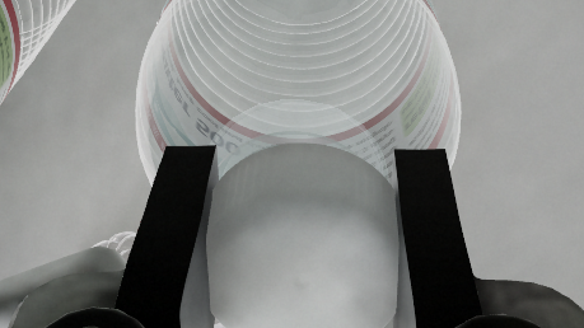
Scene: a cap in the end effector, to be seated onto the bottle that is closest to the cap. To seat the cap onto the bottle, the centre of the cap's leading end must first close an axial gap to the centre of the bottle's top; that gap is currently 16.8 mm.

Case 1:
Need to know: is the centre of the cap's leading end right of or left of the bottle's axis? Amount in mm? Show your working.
Leading end at (303,229), bottle at (292,214)
Gap along the axis ≈ 16.8 mm
Pushed straight on, it lands at (304,169)
Its miss has a component of 10.8 px right
Scale that way ≈ 6.41 px/mm
Offset = 10.8 / 6.41 = 1.7 mm
=> right, 1.7 mm
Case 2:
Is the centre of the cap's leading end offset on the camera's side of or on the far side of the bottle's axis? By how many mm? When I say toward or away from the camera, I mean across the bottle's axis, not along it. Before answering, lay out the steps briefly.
Leading end at (303,229), bottle at (292,214)
Gap along the axis ≈ 16.8 mm
Pushed straight on, it lands at (304,169)
Its miss has a component of 45.3 px towards the camera
Scale that way ≈ 5.53 px/mm
Offset = 45.3 / 5.53 = 8.2 mm
=> camera's side, 8.2 mm
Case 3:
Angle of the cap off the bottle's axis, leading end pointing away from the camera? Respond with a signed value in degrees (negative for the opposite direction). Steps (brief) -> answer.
If it were straight, the cap would be seen about 33° from end-on
It's seen about 35° from end-on
Its rear end leans 35 - 33 = 2° away from the camera, so its leading end points towards the camera
=> -2
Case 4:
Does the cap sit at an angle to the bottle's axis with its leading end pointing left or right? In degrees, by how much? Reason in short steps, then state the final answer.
Leading end at (303,229)
10 mm back along its center line: (302,275)
If it were straight, that would be at (303,272)
The difference has a component of 1.3 px left
At about 7.81 px/mm, that's 1.3 / 7.81 = 0.2 mm
Its rear end leans asin(0.2 / 10) = 1° that way, so its leading end points right
=> right, 1°
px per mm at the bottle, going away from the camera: 5.4
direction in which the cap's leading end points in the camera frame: [0.05, -0.46, 0.88]
